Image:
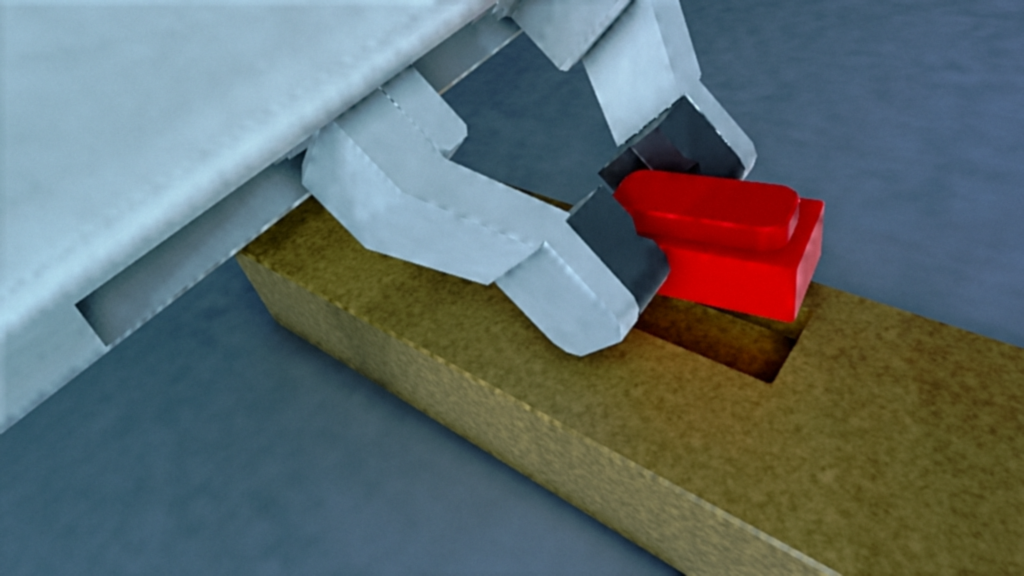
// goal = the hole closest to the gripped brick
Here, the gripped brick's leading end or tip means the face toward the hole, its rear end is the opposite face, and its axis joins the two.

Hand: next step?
Swing the gripped brick's rear end 4° right, pivoting on its leading end. Twist it 7° clockwise, as seen from its rear end. Shift the gripped brick 0.7 mm left. Then push it straight in.

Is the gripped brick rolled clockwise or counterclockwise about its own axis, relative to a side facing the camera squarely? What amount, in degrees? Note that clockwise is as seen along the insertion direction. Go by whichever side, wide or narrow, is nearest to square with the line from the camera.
Clockwise, 22°

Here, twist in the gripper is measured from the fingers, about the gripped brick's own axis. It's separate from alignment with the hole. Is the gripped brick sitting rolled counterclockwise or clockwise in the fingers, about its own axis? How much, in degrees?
Counterclockwise, 6°
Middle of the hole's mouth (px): x=698, y=310
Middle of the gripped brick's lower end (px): x=704, y=267
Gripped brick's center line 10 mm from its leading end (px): x=701, y=218
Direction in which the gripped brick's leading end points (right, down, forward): [0.24, 0.72, 0.65]
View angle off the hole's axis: 43°

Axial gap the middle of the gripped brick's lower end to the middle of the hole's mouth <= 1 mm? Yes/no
No
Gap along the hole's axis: 10.9 mm
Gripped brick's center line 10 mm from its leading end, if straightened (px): x=706, y=218
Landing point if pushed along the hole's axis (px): x=702, y=312
